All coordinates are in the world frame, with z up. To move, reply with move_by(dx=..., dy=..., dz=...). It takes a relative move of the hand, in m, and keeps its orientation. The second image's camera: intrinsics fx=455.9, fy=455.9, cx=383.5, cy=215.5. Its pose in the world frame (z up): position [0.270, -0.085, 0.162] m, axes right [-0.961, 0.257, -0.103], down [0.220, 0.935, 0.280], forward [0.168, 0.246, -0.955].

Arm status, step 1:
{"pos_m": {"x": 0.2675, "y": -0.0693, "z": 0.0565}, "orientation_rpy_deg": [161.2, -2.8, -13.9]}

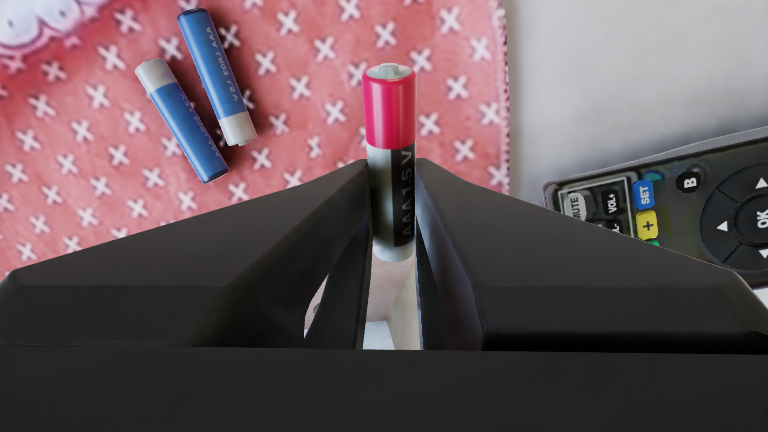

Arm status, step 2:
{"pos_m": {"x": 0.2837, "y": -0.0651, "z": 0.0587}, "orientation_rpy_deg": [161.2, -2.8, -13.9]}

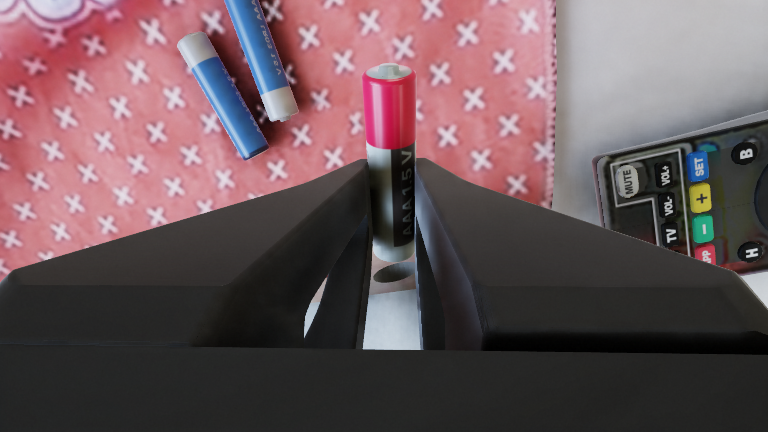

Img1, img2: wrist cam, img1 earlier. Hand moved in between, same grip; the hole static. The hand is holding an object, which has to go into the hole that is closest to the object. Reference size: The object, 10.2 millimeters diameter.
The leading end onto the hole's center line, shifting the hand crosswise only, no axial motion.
move_by(dx=0.0006, dy=0.0000, dz=0.0026)
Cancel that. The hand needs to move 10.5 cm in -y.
move_by(dx=0.0000, dy=-0.1050, dz=0.0000)
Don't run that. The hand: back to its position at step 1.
move_by(dx=-0.0162, dy=-0.0042, dz=-0.0022)
